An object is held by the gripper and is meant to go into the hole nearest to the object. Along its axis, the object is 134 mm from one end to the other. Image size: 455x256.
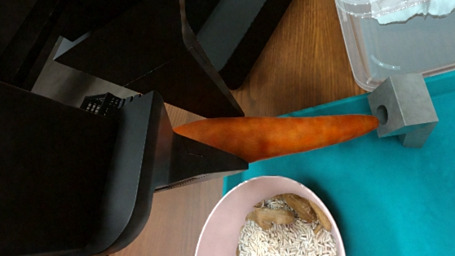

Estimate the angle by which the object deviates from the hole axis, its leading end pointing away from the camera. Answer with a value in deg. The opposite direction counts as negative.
0
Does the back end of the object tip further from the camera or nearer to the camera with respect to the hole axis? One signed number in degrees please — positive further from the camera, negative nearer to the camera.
0
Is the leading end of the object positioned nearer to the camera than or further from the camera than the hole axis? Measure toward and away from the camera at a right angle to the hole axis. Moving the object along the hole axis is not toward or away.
Further
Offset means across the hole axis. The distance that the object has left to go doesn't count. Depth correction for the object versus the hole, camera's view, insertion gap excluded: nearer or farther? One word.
nearer
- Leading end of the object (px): [378, 122]
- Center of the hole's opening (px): [382, 114]
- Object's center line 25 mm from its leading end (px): [345, 126]
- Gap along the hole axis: 1.6 mm
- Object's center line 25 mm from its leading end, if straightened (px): [345, 126]
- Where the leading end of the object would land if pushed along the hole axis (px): [380, 121]
